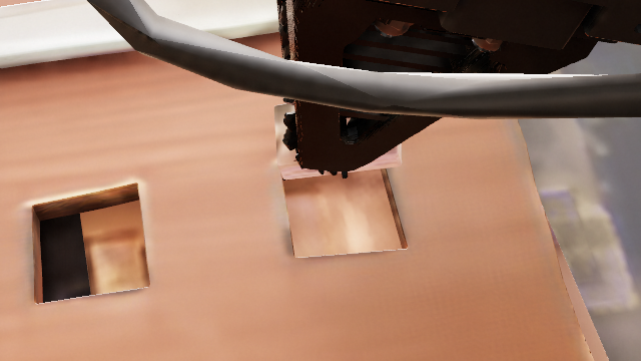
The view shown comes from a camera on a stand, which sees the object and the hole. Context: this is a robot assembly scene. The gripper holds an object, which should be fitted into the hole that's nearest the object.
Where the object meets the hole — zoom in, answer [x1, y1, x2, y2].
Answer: [210, 50, 490, 330]
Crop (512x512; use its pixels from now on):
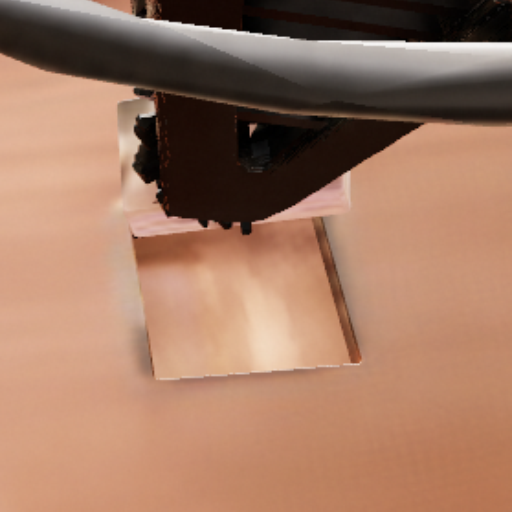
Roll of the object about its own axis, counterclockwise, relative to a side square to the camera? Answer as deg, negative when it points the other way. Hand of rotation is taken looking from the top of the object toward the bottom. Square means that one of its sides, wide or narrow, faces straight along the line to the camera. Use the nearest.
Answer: -16
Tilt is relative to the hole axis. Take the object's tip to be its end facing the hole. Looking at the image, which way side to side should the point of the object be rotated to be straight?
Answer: Left
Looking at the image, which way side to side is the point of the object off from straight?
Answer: Right
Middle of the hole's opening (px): [236, 279]
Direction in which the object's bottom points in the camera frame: [0.24, 0.57, 0.78]
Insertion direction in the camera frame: [0.03, 0.57, 0.82]
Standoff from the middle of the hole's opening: 28.5 mm
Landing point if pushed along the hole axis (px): [241, 279]
